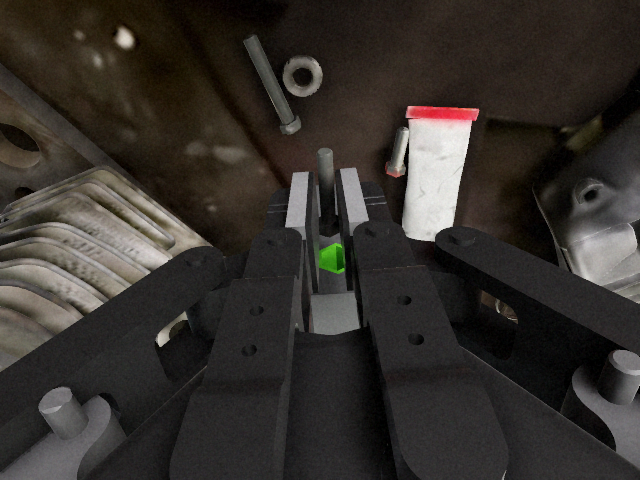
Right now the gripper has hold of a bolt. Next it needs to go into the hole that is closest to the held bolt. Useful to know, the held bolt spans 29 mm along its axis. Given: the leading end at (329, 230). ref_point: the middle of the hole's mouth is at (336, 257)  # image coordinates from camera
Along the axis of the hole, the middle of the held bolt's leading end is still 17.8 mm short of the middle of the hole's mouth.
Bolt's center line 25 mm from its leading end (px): (324, 165)
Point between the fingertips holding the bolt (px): (327, 206)
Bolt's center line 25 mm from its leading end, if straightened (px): (325, 170)
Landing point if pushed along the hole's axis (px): (331, 265)
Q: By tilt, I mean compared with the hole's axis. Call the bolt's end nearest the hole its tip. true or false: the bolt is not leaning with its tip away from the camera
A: true
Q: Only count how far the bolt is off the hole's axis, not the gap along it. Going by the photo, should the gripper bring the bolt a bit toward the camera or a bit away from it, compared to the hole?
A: A bit away from the camera, 4 mm.
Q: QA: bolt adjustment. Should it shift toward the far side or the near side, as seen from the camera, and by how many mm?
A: Far side, 4 mm
